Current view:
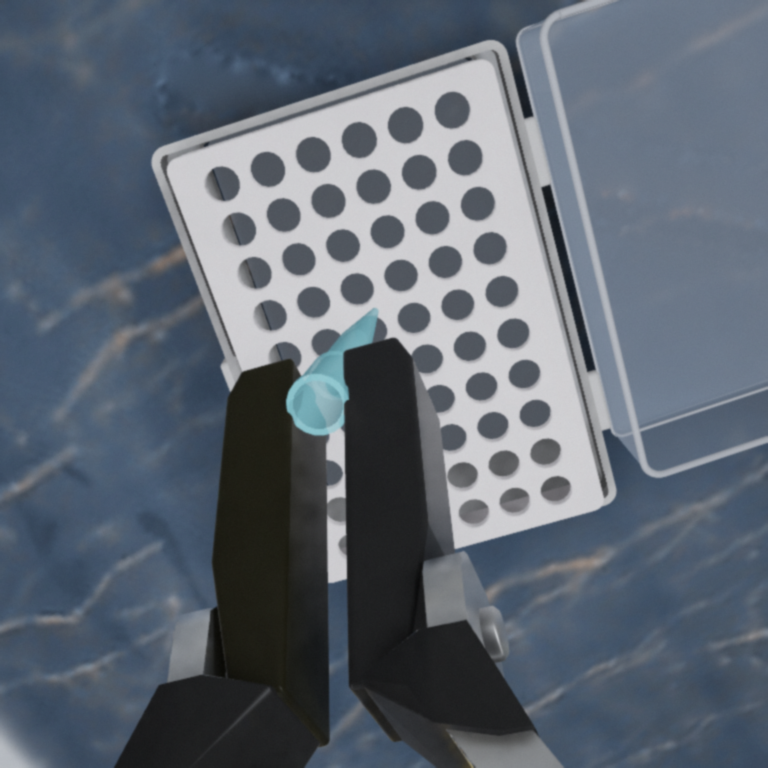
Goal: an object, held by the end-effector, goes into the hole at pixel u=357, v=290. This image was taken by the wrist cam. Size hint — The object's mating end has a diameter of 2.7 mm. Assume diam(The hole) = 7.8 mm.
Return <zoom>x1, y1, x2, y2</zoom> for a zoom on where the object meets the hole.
<zoom>320, 280, 440, 400</zoom>
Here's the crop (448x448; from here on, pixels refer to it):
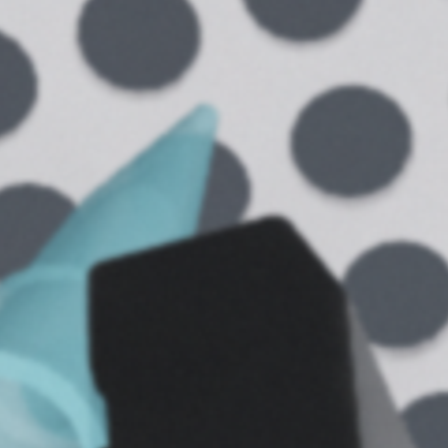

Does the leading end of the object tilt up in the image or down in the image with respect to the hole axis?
down

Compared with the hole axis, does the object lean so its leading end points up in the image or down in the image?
down

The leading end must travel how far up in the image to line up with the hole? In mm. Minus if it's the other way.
2.0

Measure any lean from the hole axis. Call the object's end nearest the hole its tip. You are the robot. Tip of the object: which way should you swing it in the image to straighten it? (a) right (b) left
b

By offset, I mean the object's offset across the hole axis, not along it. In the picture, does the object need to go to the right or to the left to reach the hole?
It needs to go to the left.

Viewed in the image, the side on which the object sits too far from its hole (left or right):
Right

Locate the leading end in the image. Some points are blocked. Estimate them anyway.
(205, 117)

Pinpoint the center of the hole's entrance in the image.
(138, 37)

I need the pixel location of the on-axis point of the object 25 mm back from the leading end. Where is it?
(146, 211)

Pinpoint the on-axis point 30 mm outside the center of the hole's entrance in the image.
(125, 166)

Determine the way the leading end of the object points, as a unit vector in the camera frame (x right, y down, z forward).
[0.11, -0.27, 0.96]

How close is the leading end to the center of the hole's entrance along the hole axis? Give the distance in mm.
Hard to tell from nearly end-on: roughly 1 to 23 mm. A look from the side would settle it.

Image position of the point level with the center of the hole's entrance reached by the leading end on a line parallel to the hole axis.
(206, 69)
